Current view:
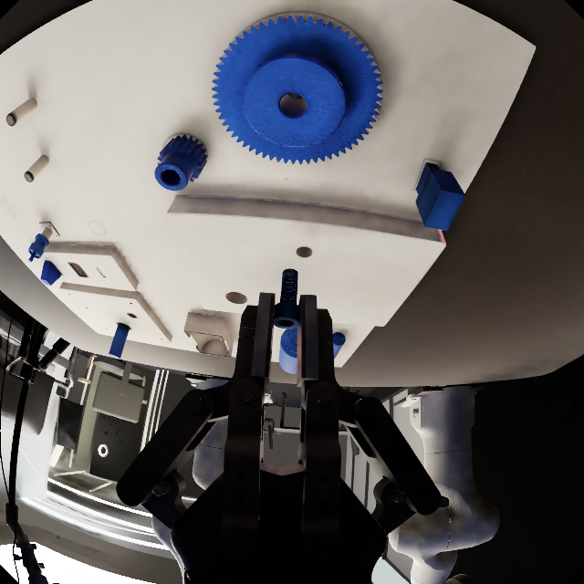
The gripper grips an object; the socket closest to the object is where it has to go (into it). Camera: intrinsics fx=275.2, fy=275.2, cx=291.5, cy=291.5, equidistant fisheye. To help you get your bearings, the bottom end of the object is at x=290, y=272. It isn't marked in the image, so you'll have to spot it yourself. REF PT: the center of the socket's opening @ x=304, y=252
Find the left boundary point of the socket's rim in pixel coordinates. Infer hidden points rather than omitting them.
x=296, y=251
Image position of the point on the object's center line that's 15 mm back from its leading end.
x=288, y=298
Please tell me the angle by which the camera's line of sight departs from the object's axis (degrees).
54
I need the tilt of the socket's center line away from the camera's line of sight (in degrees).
50
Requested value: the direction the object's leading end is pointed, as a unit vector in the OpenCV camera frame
[0.06, -0.84, 0.53]
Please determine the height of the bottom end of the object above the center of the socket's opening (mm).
18
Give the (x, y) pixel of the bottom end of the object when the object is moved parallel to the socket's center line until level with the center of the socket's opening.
x=292, y=245
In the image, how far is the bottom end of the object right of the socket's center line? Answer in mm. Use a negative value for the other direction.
-6
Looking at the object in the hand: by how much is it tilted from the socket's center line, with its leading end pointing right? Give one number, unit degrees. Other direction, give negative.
-1
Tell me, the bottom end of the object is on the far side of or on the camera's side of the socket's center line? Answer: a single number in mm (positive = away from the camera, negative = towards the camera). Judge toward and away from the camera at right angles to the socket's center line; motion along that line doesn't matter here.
-4
